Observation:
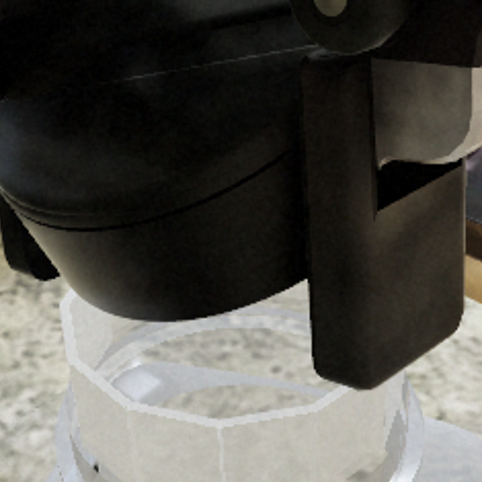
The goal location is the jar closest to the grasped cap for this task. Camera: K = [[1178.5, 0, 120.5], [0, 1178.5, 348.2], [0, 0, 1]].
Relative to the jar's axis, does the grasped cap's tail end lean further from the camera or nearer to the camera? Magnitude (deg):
5 degrees nearer
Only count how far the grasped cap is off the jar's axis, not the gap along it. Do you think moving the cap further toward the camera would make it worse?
No
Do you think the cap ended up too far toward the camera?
No
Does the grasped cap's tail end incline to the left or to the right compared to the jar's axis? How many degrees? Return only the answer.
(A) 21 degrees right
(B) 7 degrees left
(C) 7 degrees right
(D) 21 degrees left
D
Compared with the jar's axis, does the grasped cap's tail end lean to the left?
yes
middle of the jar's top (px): (230, 305)
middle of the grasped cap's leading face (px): (235, 170)
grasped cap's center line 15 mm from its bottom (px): (187, 82)
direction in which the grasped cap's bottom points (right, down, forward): [0.45, 0.63, 0.63]
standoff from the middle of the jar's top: 16 mm
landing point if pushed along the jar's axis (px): (239, 270)
